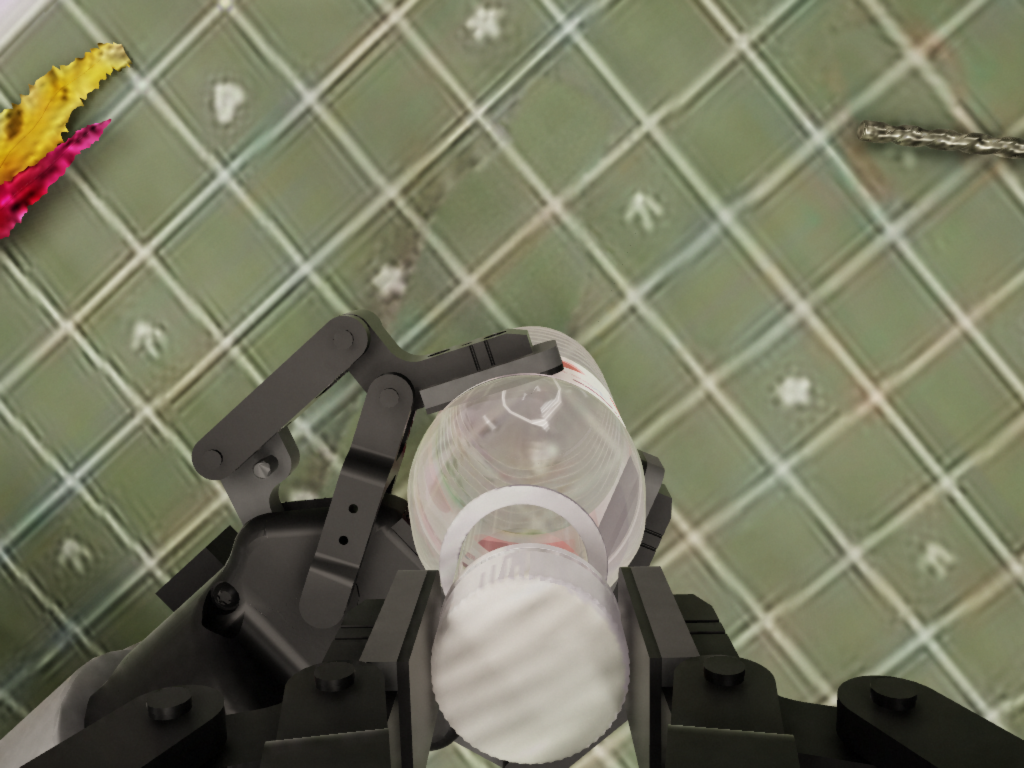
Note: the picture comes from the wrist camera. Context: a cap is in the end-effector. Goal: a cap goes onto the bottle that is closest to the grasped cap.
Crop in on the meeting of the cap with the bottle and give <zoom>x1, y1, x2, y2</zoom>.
<zoom>370, 398, 740, 768</zoom>
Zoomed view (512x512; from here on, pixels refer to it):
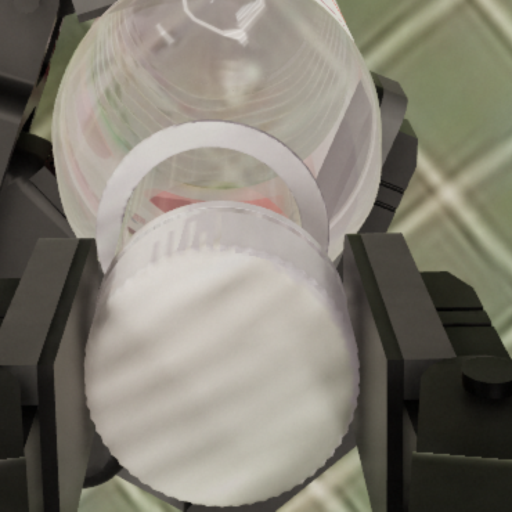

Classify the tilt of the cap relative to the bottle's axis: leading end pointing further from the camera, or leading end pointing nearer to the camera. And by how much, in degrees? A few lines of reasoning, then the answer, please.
If it were straight, the cap would be seen about 24° from end-on
It's seen about 24° from end-on
Its tail end leans 24 - 24 = 0°
=> 0°

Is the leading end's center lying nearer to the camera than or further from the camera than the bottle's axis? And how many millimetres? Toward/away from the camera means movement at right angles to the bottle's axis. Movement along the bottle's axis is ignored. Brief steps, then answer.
Leading end at (221, 321), bottle at (212, 235)
Gap along the axis ≈ 23.9 mm
Pushed straight on, it lands at (223, 251)
Its miss has a component of 16.2 px further from the camera
Scale that way ≈ 6.72 px/mm
Offset = 16.2 / 6.72 = 2.4 mm
=> 2.4 mm further

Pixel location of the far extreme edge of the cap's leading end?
(218, 439)

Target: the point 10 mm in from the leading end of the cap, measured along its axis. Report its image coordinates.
(221, 358)

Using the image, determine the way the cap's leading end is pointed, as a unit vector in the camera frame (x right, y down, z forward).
[0.02, -0.15, 0.99]

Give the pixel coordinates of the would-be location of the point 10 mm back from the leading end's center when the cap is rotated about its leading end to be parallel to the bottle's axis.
(221, 358)

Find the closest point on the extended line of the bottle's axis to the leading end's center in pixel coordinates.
(209, 302)

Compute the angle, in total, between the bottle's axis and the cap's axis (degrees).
0
